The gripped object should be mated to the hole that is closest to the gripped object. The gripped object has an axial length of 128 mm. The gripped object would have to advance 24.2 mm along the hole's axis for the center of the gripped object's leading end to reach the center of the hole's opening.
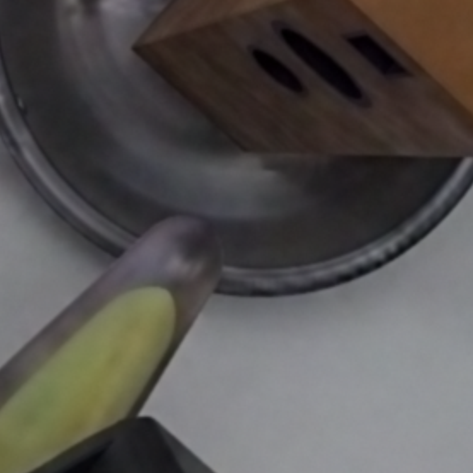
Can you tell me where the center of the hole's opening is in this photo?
[321, 63]

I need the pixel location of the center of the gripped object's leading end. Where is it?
[211, 224]

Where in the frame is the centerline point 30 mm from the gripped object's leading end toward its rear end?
[42, 419]

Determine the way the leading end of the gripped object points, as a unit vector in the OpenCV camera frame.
[0.67, -0.70, 0.24]

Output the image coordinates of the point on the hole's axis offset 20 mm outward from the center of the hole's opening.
[224, 186]

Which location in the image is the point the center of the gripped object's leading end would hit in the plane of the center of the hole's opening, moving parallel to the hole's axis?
[327, 77]

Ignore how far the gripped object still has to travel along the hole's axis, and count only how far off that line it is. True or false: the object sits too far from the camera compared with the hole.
True

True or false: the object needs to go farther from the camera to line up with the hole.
False

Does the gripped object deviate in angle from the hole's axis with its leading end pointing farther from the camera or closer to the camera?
Closer

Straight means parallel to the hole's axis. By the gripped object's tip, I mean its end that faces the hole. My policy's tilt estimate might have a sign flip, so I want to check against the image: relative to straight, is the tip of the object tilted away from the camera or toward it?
The tip is tilted toward the camera.

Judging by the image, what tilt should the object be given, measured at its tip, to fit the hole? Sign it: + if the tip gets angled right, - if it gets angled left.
-2.5°

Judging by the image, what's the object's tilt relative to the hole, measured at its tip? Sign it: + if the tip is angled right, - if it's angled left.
2.5°

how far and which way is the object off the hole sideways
1.6 mm right

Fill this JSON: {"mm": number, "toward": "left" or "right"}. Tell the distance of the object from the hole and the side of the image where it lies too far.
{"mm": 1.6, "toward": "right"}
